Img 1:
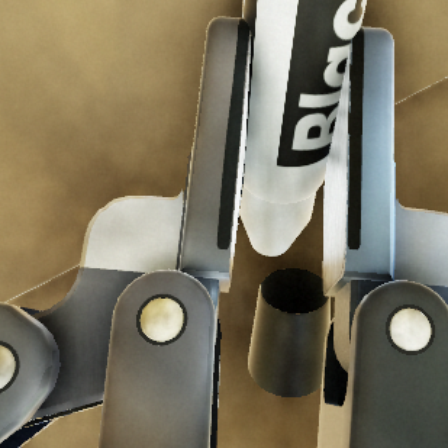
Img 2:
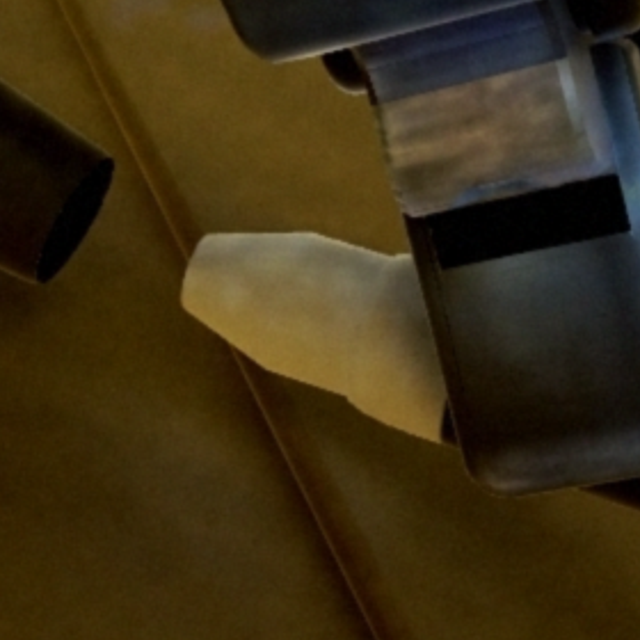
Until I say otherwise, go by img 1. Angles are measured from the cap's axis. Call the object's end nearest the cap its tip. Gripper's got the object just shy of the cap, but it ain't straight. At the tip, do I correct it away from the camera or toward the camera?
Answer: Toward
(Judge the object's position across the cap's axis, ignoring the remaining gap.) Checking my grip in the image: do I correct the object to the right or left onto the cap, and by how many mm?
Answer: Right, 5.9 mm
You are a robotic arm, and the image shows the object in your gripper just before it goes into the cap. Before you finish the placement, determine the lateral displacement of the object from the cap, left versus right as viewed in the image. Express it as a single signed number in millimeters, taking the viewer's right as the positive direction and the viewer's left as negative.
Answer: -5.9 mm
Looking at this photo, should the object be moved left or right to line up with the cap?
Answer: It should be moved right.
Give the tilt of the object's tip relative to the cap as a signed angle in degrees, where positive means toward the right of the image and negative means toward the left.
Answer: -4°
